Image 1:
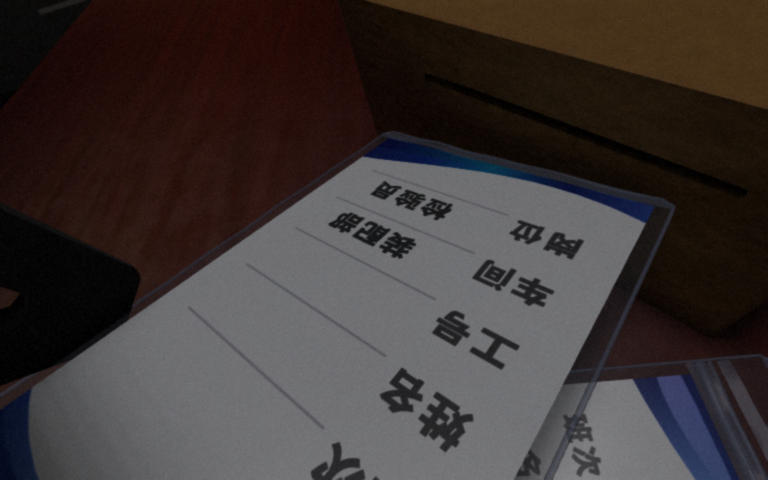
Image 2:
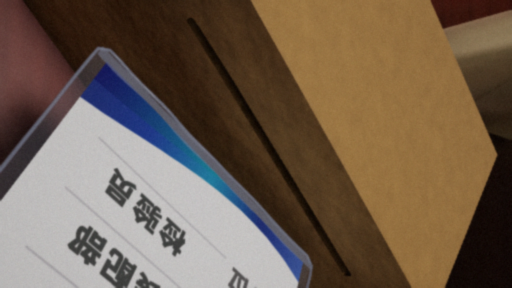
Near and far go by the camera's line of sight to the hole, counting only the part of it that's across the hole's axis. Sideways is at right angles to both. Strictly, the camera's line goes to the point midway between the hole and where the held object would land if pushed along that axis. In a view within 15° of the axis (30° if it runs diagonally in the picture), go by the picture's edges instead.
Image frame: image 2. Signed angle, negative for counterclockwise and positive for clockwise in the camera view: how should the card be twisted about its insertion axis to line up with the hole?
6°

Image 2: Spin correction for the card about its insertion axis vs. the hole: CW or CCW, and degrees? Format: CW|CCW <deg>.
CW 6

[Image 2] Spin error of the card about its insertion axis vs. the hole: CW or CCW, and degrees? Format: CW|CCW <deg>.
CCW 6

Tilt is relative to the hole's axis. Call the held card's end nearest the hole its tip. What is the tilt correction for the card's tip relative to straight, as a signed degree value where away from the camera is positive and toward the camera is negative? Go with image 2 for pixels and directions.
-9°

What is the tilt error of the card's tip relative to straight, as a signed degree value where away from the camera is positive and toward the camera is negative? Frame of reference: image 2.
+9°

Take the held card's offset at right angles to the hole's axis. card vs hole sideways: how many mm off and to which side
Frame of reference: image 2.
10 mm, left

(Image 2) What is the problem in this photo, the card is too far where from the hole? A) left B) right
A

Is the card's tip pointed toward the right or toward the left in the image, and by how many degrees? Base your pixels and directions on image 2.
Toward the left, 13°
